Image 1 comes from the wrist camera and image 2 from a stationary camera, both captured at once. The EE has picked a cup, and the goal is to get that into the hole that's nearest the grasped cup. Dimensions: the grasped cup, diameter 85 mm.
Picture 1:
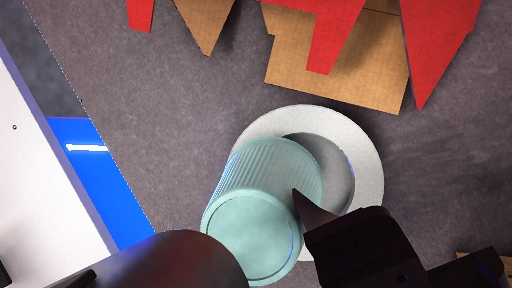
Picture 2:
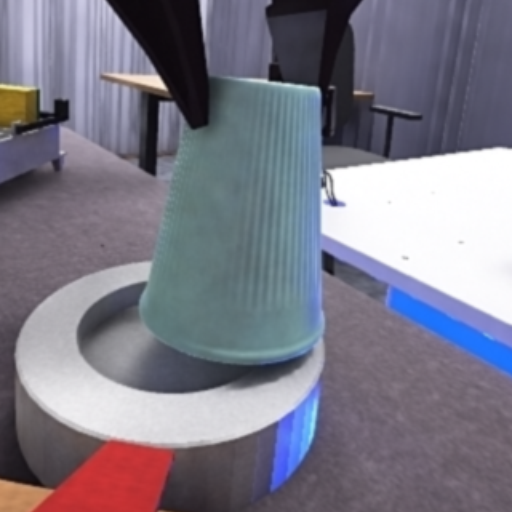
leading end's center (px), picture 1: [272, 186]
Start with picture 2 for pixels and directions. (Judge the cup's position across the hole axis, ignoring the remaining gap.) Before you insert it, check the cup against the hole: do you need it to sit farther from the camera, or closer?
Closer
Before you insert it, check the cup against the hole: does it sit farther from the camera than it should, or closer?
Farther
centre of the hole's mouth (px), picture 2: [177, 324]
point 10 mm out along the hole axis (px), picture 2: [178, 304]
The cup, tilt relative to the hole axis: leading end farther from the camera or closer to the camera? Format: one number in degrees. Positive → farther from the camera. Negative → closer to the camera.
-4
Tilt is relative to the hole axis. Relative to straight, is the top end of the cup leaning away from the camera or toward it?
It leans 4 degrees away from the camera.
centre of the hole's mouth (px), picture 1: [302, 183]
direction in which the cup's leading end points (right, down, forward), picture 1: [0.16, -0.13, 0.98]
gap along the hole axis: 6.0 mm
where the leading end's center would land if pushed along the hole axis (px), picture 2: [230, 322]
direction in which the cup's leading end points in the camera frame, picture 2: [-0.11, 0.99, 0.12]
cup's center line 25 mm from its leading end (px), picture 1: [268, 195]
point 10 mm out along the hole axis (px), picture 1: [302, 186]
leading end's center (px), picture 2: [231, 310]
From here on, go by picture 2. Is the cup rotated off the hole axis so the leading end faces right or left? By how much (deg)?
2° left
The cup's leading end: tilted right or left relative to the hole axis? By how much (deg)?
2° left
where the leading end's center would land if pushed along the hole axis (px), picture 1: [272, 185]
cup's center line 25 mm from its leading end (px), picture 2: [237, 259]
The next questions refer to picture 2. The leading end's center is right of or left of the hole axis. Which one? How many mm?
24.6 mm right
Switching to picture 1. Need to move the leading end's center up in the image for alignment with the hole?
yes
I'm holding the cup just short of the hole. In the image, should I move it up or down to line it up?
up
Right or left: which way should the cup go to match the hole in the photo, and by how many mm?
Right, 24.9 mm
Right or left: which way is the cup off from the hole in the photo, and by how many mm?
Left, 24.9 mm
